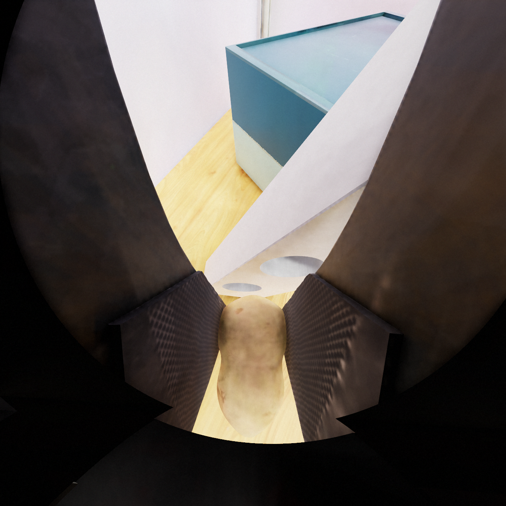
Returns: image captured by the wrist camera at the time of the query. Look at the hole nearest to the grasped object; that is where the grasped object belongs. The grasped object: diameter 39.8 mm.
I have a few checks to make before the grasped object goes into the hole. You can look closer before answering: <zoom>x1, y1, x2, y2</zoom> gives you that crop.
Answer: <zoom>130, 220, 380, 470</zoom>
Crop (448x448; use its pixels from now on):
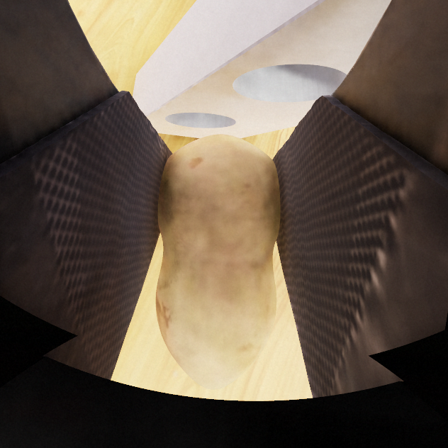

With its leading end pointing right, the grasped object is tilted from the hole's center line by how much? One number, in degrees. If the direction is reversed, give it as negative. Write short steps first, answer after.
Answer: Leading end at x=222, y=134
50 mm back along its center line: x=214, y=334
If it were straight, that would be at x=215, y=333
The difference has a component of 0.9 px left
At about 3.89 px/mm, that's 0.9 / 3.89 = 0.2 mm
Its rear end leans asin(0.2 / 50) = 0° that way
Answer: 0

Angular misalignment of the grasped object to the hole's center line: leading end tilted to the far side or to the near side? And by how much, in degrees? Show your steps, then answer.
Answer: Leading end at x=222, y=134
50 mm back along its center line: x=214, y=334
If it were straight, that would be at x=215, y=333
The difference has a component of 0.8 px to the near side
At about 1.89 px/mm, that's 0.8 / 1.89 = 0.4 mm
Its rear end leans asin(0.4 / 50) = 0° that way
Answer: 0°

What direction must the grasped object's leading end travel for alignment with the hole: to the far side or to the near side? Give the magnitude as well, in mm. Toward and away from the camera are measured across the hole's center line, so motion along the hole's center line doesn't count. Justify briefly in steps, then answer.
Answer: Leading end at x=222, y=134, hole at x=289, y=86
Gap along the axis ≈ 18.4 mm
Pushed straight in, it lands at x=224, y=82
Its miss has a component of 4.7 px to the near side
Scale that way ≈ 0.93 px/mm
Offset = 4.7 / 0.93 = 5.1 mm
Answer: 5.1 mm to the far side
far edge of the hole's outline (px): x=284, y=102
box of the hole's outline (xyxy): [232, 64, 350, 102]
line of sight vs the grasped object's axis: 80°
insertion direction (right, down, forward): [0.04, -0.91, 0.42]
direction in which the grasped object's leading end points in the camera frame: [0.04, -0.91, 0.42]
